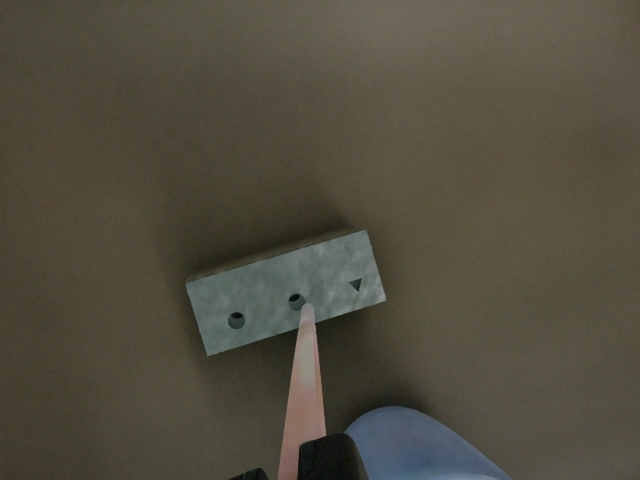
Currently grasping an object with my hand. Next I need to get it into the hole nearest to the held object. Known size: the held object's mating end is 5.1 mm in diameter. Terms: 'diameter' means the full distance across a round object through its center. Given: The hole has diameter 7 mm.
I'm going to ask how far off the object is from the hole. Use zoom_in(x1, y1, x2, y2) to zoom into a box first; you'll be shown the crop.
zoom_in(250, 250, 350, 350)
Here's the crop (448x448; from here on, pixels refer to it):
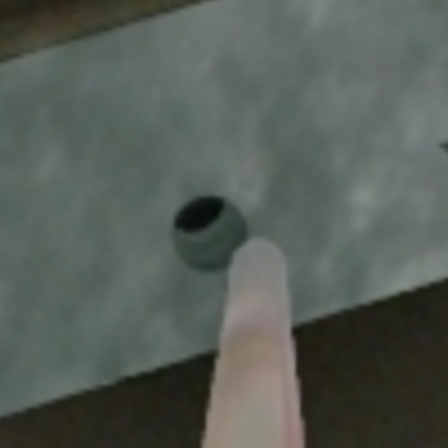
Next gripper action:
Swing the object's back end 5° right, pivoting on its leading end. Move the object 0.0038 m left and 0.0016 m up in the image. Then guide it straight in.
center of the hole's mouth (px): (210, 234)
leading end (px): (258, 263)
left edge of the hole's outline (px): (171, 234)
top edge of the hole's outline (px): (210, 196)
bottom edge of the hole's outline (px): (210, 272)
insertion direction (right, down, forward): [-0.11, -0.05, 0.99]
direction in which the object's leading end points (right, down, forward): [-0.02, -0.04, 1.00]
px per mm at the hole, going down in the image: 10.9
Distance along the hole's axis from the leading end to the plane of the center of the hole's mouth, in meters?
Hard to tell from nearly end-on: roughly 0.0000 to 0.0190 m. A side view would help.
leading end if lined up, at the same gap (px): (216, 245)
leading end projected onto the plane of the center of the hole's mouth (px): (251, 250)
